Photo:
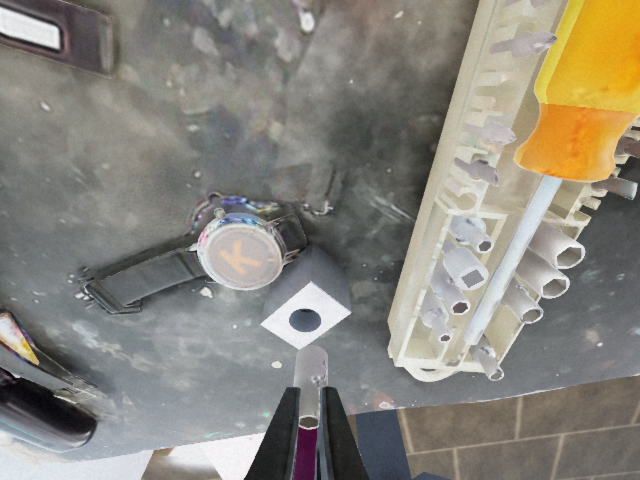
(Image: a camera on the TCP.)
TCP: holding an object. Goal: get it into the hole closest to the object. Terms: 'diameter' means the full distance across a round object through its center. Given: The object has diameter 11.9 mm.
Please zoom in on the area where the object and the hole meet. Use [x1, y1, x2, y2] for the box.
[220, 270, 420, 470]
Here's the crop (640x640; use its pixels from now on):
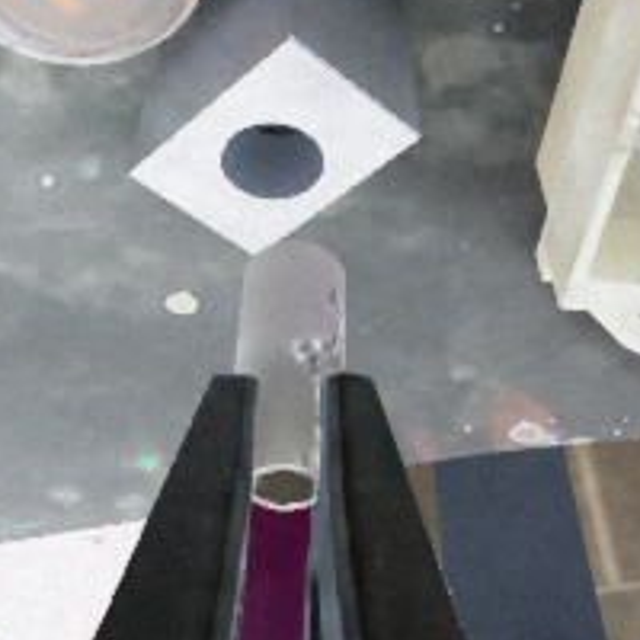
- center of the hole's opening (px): (272, 162)
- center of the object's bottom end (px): (295, 272)
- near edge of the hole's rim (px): (274, 122)
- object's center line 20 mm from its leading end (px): (286, 436)
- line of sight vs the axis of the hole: 45.0°
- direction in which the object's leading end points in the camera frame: [0.02, -0.48, 0.88]
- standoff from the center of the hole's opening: 20.0 mm
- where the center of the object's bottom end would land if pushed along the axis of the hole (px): (299, 153)
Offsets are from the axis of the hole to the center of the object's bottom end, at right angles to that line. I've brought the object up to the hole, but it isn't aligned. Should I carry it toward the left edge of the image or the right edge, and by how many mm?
The left edge, 3.7 mm
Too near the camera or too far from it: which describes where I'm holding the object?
Too near the camera.
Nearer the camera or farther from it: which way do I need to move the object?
Farther from it.
